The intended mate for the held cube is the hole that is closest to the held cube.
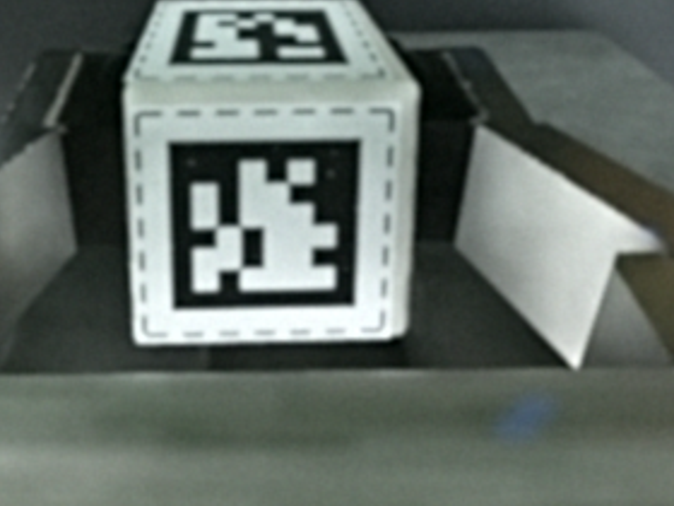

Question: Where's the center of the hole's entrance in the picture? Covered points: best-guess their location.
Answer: [316, 313]

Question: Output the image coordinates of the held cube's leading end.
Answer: [262, 248]

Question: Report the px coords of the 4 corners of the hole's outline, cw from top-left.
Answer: [206, 227], [400, 224], [475, 438], [192, 444]

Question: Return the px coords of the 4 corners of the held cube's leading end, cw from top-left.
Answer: [161, 182], [352, 178], [409, 344], [130, 350]

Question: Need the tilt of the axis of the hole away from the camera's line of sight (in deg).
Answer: 42°

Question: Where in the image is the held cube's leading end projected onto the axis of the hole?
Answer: [317, 249]

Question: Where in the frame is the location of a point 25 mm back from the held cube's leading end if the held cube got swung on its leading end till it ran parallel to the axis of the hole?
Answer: [261, 78]

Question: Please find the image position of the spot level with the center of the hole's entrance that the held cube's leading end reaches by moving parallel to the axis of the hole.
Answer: [263, 312]

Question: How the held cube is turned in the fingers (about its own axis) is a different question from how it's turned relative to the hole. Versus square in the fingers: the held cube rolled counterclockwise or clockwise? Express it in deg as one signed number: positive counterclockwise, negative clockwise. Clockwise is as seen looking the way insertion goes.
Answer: 1

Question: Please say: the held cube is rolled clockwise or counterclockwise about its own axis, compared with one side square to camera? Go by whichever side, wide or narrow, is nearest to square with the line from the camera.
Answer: Counterclockwise

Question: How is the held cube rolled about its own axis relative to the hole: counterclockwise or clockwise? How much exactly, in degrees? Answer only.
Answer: Counterclockwise, 1°

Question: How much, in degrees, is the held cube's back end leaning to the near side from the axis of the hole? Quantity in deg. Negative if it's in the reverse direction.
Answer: -6

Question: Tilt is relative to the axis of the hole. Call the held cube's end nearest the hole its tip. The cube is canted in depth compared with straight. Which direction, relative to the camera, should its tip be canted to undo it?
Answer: Away from the camera

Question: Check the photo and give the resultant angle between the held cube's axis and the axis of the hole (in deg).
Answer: 6°
